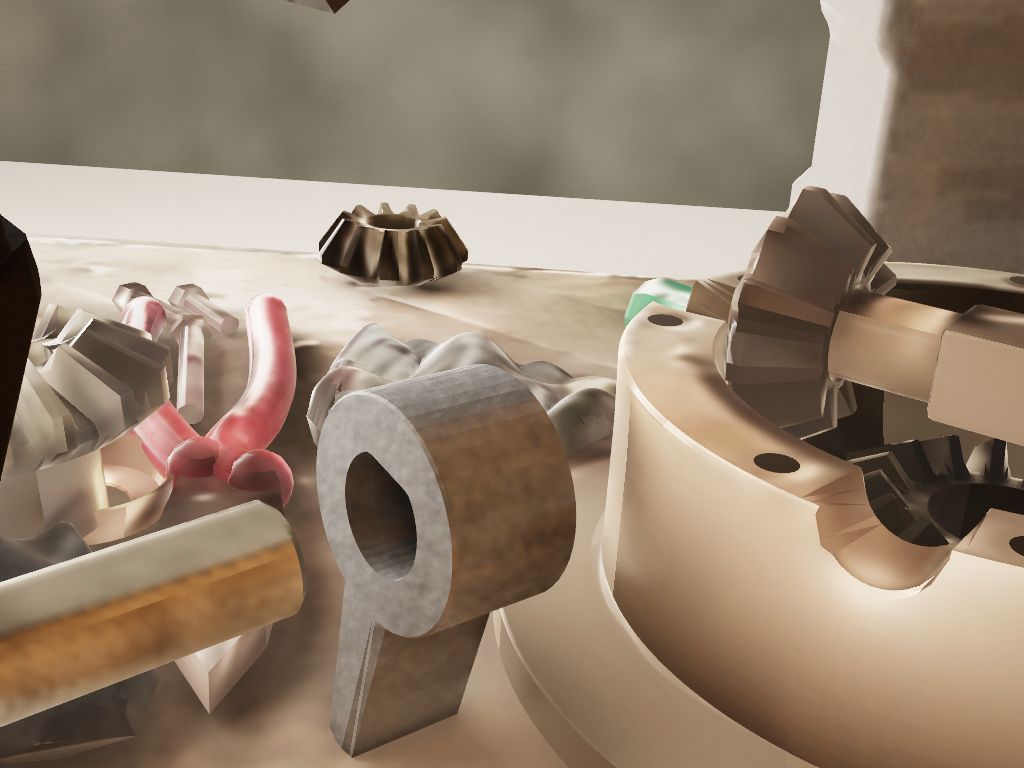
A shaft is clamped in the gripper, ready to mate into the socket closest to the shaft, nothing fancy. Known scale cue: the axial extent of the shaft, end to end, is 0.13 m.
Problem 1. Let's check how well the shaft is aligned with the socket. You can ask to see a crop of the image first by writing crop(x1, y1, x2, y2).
crop(0, 168, 600, 768)
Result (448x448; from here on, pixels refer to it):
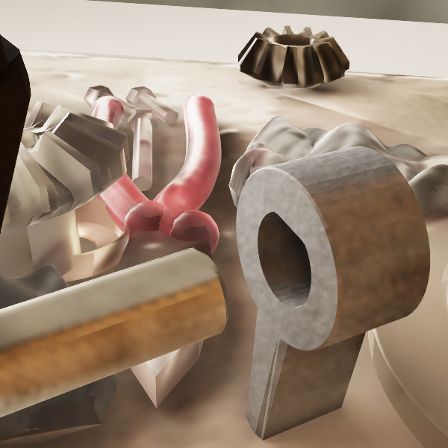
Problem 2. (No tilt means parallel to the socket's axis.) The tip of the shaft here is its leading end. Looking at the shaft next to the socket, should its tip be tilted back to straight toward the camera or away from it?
Its tip should be tilted back away from the camera.
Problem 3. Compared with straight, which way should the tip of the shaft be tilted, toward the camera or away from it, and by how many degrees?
Away from the camera, 3°
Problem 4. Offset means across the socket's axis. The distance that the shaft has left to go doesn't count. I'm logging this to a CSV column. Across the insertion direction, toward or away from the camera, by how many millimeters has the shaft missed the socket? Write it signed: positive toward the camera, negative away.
-1.8
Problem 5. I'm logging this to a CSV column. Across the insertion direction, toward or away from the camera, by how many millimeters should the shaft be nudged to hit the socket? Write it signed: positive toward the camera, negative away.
1.8
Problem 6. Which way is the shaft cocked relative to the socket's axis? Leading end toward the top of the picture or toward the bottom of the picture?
Up
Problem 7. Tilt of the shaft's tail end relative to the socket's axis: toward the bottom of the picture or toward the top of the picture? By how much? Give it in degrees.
Down, 2°
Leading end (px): (210, 288)
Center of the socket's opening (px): (283, 260)
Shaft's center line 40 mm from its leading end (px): (30, 352)
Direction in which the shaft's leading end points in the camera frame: [0.80, -0.24, 0.55]
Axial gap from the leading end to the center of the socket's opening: 18.7 mm
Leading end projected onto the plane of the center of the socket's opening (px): (281, 267)
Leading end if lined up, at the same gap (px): (211, 281)
